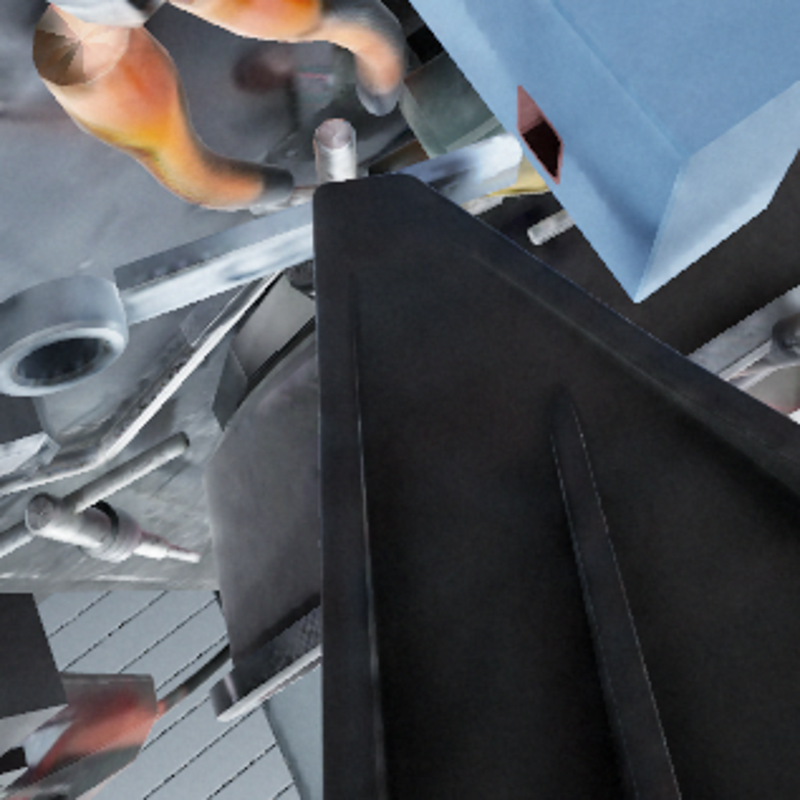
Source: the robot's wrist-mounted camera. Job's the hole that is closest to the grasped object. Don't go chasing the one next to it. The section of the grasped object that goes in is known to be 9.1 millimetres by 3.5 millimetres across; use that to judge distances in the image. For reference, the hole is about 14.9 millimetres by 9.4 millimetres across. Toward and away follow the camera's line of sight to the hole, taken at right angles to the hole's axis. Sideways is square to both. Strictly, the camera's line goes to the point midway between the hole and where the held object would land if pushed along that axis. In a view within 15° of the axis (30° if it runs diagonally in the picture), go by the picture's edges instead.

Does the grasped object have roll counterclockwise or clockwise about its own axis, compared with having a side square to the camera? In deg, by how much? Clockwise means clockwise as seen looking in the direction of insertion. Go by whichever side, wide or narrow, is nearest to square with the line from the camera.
28 degrees counterclockwise
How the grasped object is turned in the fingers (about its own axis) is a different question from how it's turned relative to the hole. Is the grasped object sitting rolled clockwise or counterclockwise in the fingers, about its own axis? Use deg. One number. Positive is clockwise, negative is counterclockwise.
-1
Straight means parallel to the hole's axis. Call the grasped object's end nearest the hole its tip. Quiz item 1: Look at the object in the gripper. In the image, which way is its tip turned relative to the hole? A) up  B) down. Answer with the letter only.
B
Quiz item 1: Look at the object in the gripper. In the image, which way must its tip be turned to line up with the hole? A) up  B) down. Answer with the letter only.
A
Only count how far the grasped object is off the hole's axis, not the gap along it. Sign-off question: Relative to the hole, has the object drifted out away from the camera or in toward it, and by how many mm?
In toward the camera, 8 mm
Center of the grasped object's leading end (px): (513, 158)
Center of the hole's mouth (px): (538, 136)
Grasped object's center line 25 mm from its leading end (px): (333, 222)
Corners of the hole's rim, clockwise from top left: (520, 87), (560, 139), (556, 182), (519, 133)
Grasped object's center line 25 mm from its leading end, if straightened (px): (349, 264)
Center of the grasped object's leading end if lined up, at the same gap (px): (499, 161)
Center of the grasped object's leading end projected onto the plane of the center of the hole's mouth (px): (553, 131)
